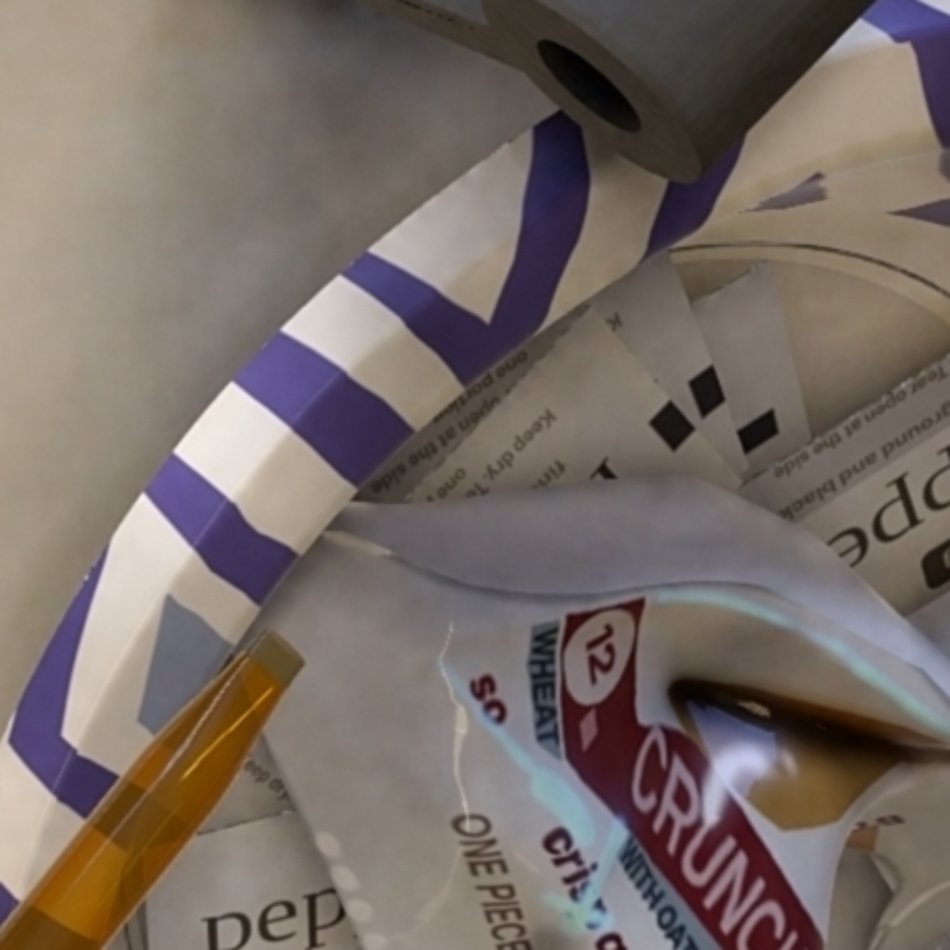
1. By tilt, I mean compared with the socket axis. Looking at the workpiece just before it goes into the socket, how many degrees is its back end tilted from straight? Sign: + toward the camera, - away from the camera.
+12°
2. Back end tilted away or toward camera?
toward
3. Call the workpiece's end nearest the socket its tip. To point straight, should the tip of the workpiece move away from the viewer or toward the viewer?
toward
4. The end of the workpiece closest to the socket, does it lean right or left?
It leans left.
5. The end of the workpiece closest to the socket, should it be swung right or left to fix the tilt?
It should be swung right.
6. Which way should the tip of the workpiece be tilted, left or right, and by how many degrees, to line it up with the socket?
Right, 5 degrees
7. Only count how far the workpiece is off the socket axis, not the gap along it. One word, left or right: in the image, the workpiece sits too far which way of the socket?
right
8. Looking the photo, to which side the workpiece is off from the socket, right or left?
Right
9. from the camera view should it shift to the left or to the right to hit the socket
to the left
